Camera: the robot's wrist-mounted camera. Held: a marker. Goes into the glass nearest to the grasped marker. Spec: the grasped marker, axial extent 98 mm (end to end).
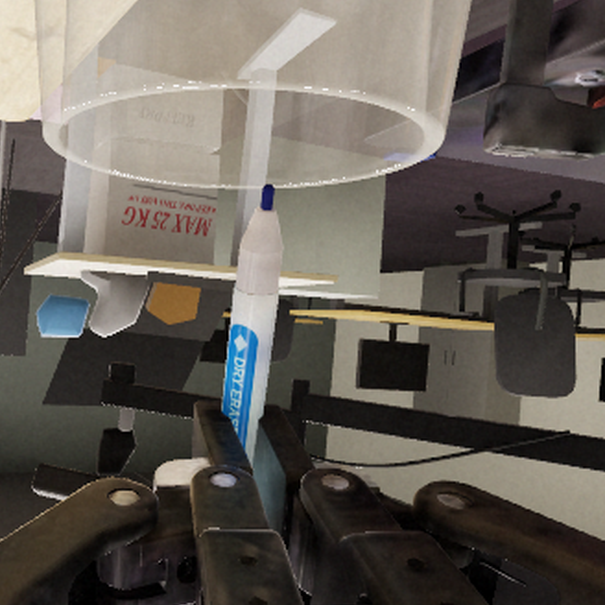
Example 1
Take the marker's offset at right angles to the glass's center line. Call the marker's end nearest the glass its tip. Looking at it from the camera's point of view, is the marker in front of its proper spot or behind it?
front
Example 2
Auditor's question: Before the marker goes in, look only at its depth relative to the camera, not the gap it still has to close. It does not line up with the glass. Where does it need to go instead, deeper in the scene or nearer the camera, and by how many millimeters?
Deeper in the scene, 3 mm
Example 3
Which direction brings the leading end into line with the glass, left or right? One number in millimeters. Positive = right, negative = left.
-7
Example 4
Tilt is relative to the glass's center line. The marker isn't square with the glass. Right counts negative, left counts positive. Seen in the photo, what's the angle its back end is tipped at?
3°
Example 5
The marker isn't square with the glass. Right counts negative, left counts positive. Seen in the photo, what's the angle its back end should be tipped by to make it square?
-3°
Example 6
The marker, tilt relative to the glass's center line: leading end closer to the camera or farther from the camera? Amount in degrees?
closer, 26°
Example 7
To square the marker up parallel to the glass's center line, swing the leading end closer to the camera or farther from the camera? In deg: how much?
farther, 26°
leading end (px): (269, 184)
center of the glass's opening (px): (233, 150)
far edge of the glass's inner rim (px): (235, 186)
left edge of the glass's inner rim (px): (63, 149)
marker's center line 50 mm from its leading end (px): (244, 397)
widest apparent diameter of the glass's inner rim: 363 px
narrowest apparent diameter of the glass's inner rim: 96 px
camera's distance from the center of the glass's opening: 14.7 cm
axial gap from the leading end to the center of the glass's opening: 7 mm
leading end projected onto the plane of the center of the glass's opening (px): (271, 146)
